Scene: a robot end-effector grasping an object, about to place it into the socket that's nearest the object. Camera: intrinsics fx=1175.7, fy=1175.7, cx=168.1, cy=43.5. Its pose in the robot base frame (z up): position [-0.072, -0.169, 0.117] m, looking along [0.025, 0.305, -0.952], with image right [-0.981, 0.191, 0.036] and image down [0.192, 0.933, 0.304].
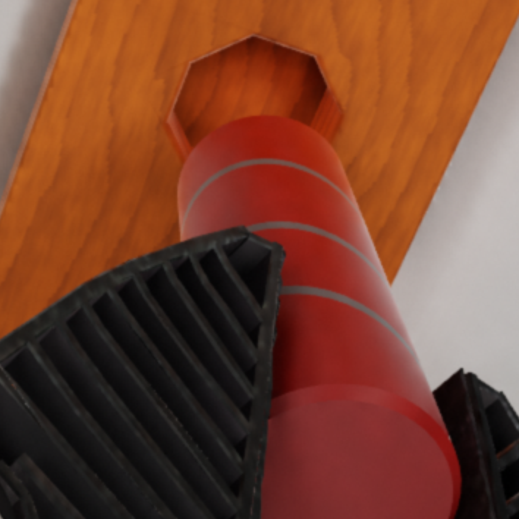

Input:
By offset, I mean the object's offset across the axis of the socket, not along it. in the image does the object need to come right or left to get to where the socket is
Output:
right

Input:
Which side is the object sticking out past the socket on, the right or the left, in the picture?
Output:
left

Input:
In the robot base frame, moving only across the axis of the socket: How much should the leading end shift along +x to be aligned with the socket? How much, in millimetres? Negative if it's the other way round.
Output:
-1.8

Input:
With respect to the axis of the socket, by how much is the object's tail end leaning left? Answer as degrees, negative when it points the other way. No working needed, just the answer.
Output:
1

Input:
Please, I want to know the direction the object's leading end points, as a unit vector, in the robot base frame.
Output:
[-0.01, -0.02, -1.00]

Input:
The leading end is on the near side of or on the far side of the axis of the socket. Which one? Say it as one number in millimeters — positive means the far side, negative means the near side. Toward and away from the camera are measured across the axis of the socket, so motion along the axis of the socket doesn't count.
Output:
2.0

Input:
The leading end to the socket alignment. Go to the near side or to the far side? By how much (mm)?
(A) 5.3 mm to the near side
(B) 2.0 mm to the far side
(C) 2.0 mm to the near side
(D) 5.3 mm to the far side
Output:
C

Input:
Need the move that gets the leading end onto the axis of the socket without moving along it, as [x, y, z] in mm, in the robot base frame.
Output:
[-1.8, -2.1, 0.0]

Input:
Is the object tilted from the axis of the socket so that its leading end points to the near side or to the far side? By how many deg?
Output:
near side, 1 deg
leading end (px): (261,190)
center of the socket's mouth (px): (255,120)
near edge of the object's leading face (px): (240,115)
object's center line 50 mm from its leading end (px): (311,406)
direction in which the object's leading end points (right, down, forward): [-0.03, -0.33, 0.94]
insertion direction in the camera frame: [-0.04, -0.30, 0.95]
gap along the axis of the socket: 20.9 mm
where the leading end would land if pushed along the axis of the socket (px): (246,134)
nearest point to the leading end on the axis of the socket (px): (271,174)
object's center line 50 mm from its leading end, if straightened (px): (315,396)
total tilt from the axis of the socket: 1 deg
